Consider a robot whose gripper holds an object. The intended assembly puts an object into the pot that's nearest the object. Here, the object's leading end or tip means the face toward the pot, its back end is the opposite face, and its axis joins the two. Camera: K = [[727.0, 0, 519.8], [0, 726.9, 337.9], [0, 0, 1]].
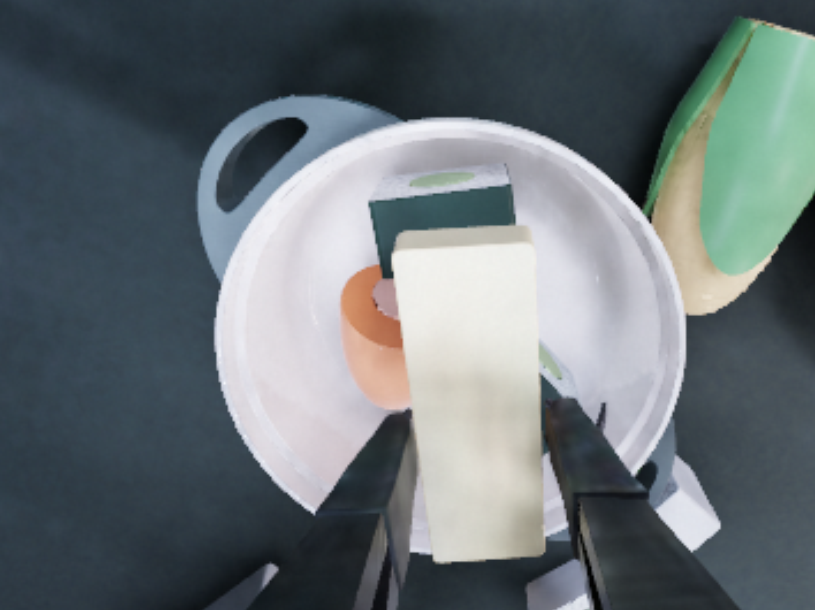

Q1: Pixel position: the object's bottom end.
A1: (477, 396)
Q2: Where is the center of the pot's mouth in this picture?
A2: (456, 363)
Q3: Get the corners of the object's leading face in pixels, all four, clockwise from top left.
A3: (395, 231), (531, 223), (542, 525), (435, 532)
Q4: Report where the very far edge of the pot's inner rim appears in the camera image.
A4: (456, 550)
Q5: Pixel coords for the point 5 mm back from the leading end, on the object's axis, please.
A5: (477, 409)
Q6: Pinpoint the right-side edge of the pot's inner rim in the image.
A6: (679, 363)
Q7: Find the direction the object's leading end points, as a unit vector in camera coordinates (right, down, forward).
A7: [-0.05, -0.48, 0.88]
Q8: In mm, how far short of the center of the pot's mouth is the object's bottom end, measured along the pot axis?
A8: 28.2 mm
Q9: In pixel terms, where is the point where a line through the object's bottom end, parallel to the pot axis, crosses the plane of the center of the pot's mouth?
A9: (476, 345)
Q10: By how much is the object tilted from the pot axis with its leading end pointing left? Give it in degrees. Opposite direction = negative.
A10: -1
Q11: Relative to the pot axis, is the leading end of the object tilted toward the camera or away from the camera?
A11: toward
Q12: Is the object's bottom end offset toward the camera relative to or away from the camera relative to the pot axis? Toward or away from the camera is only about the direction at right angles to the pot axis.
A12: toward
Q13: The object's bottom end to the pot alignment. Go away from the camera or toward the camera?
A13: away
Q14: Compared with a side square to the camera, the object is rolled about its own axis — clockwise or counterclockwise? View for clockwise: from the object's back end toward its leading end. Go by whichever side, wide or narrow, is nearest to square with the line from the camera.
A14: counterclockwise
